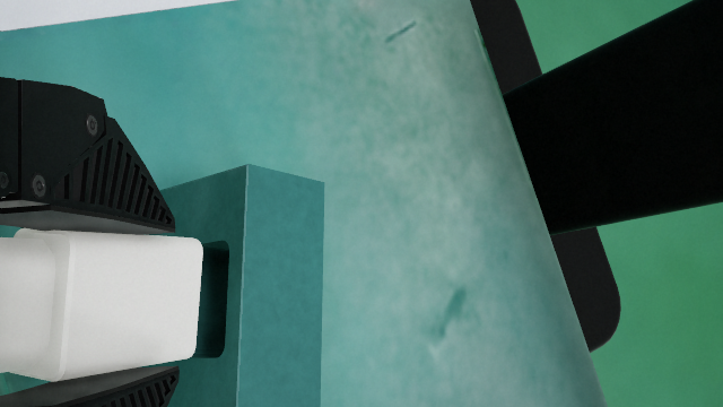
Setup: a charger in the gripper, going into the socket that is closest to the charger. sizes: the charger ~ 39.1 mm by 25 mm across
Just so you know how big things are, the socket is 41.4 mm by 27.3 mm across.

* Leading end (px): (172, 295)
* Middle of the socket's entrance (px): (205, 299)
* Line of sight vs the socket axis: 57 degrees
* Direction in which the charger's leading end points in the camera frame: [0.45, 0.08, 0.89]
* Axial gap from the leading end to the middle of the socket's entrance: 20 mm
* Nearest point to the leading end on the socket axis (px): (155, 295)
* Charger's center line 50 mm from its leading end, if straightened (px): (14, 284)
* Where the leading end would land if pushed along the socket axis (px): (222, 299)
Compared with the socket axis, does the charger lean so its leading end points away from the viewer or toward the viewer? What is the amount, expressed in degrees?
Away, 17 degrees
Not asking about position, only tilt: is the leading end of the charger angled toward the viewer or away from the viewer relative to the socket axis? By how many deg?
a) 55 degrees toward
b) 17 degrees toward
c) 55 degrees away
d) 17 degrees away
d
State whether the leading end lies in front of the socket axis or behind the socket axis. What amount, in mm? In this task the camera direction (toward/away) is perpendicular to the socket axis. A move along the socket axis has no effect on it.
In front, 11 mm
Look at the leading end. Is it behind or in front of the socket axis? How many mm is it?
In front, 11 mm
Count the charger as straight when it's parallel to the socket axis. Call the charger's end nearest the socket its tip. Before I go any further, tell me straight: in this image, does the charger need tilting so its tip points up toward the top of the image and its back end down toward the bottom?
No
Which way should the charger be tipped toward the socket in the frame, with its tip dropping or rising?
dropping
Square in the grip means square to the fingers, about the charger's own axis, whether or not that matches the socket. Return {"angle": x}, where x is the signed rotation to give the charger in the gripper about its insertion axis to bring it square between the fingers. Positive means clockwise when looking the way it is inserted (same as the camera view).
{"angle": -8}
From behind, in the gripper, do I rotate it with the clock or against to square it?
against
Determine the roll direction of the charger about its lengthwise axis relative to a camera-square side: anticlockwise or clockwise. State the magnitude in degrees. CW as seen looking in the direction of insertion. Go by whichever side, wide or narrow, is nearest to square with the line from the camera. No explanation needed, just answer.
Clockwise, 7 degrees
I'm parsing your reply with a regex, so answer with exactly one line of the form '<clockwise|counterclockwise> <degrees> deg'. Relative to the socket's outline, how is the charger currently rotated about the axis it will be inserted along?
clockwise 8 deg
